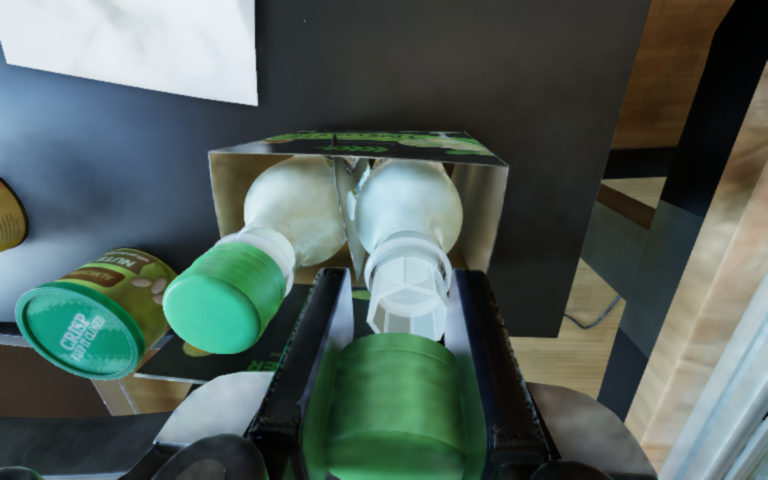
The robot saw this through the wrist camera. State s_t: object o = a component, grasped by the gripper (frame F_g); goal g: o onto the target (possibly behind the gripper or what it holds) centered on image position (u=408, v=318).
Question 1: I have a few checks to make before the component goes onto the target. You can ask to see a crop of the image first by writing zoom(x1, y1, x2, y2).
zoom(240, 210, 510, 480)
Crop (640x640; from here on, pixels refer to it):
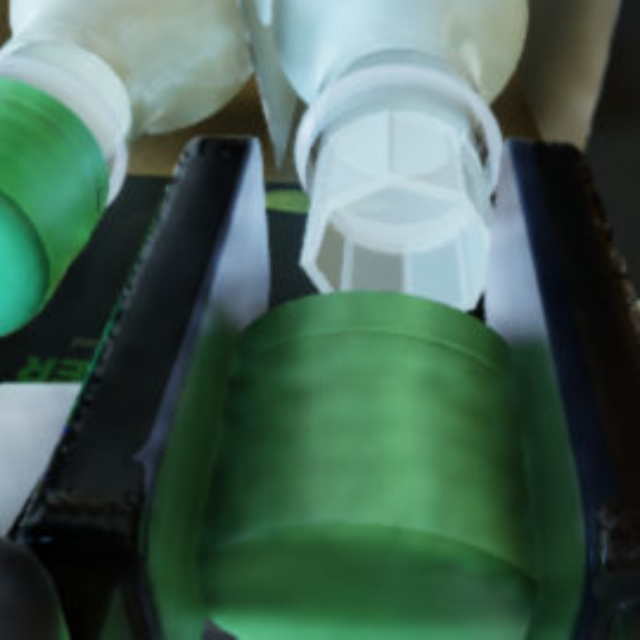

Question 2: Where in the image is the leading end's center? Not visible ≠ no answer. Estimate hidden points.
(373,382)

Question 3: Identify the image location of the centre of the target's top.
(398,258)

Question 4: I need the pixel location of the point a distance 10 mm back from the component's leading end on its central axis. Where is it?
(368,503)

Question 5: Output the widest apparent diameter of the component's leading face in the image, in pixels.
297

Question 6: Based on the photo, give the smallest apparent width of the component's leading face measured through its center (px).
167

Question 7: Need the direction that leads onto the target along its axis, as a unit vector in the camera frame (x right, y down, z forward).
[0.07, -0.43, 0.90]

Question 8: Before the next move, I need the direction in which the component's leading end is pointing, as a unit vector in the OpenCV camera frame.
[0.07, -0.59, 0.81]

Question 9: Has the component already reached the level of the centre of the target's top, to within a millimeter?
no

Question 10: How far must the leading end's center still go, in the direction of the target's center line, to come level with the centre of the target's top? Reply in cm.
1.5 cm

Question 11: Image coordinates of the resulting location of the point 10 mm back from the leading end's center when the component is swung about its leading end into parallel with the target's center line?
(370,489)

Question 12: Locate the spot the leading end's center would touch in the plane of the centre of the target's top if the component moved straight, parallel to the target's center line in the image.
(377,270)

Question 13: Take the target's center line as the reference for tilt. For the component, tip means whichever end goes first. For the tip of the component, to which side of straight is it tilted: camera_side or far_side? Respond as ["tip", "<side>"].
["tip", "camera_side"]

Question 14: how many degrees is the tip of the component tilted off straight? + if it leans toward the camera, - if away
+11°

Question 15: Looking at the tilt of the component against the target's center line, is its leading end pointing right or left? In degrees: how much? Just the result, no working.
1° right
